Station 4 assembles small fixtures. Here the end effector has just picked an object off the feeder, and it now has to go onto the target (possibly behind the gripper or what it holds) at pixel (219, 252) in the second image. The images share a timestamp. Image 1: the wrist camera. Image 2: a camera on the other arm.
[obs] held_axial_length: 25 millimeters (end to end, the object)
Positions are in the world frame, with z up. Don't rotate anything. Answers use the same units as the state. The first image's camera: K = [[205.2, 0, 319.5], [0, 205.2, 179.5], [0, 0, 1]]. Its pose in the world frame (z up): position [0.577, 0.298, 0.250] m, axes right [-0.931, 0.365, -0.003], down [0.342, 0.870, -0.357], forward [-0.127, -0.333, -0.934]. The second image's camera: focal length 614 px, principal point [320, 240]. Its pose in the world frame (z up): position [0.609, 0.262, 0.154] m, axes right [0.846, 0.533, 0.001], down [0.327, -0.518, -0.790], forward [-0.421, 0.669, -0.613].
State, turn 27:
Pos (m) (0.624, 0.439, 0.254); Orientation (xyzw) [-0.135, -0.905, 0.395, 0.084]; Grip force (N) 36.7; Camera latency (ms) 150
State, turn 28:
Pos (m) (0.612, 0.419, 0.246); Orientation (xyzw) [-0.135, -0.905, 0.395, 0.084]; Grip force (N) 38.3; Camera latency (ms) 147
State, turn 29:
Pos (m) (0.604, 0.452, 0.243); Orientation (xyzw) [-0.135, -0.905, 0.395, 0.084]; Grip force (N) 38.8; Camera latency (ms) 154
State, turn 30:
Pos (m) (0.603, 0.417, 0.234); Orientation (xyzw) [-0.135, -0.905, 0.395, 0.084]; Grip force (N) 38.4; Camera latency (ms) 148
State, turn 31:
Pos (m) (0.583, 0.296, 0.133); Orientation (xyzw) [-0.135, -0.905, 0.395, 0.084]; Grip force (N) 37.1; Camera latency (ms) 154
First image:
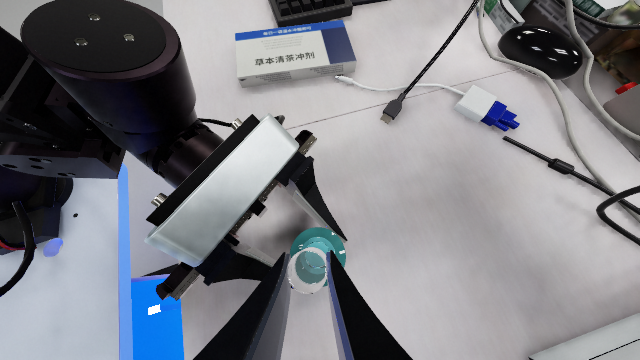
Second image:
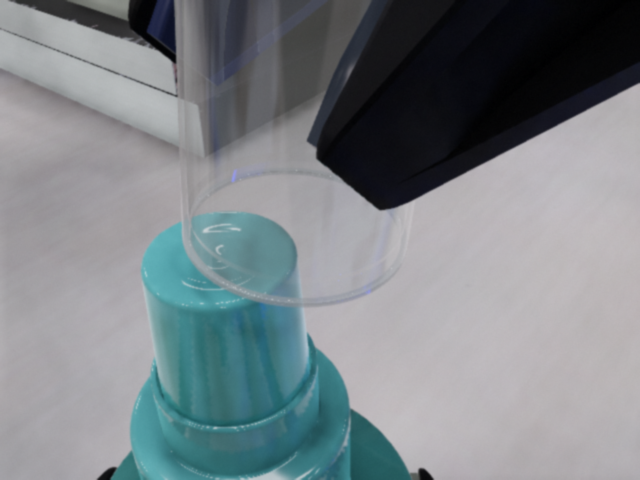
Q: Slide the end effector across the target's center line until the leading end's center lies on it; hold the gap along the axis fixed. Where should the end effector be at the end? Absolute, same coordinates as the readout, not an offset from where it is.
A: (0.578, 0.291, 0.133)

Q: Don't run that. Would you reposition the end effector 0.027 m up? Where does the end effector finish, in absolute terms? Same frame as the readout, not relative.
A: (0.583, 0.296, 0.160)

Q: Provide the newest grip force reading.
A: 37.1 N
